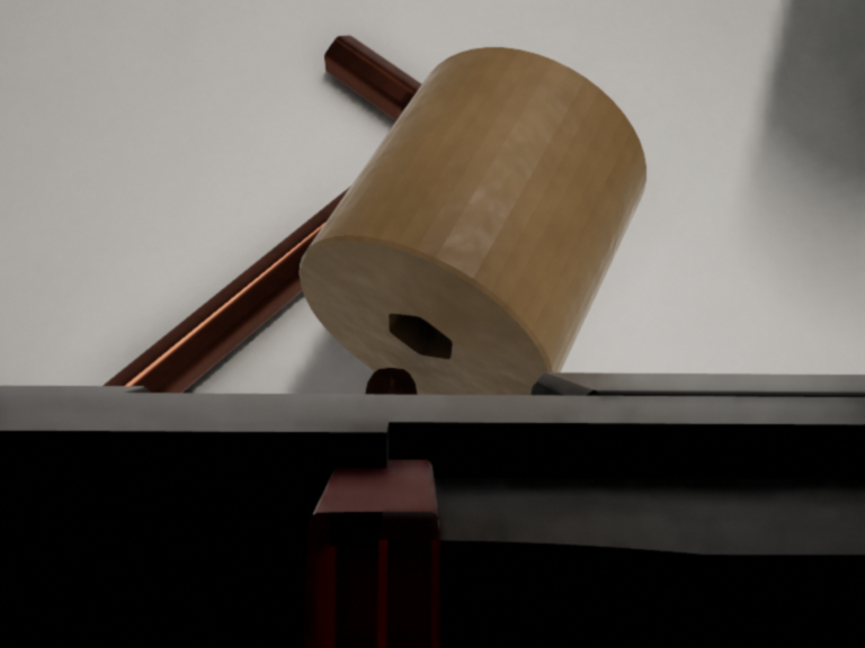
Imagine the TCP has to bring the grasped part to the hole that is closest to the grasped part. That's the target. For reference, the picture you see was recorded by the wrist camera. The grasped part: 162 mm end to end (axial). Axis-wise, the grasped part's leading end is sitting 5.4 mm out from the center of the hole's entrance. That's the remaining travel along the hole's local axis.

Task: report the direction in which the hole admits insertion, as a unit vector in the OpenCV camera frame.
[0.44, -0.77, 0.46]
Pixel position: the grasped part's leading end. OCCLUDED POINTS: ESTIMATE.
[391, 370]
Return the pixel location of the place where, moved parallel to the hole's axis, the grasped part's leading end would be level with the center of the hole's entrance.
[407, 343]
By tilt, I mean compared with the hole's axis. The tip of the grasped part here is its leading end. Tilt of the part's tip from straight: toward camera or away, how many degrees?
Toward, 10°
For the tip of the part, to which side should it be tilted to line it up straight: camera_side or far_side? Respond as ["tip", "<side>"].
["tip", "far_side"]
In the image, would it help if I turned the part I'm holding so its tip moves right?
Yes
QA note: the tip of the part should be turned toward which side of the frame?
Right
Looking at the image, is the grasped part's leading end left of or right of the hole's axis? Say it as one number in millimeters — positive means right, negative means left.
-1.1
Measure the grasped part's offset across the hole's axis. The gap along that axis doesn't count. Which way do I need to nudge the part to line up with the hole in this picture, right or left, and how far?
Right, 1.1 mm
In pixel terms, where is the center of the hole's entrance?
[420, 336]
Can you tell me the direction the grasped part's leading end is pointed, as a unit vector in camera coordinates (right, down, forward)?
[0.01, -0.96, 0.26]
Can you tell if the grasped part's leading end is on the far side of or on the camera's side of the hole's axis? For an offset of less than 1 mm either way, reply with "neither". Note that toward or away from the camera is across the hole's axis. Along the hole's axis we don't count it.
far side
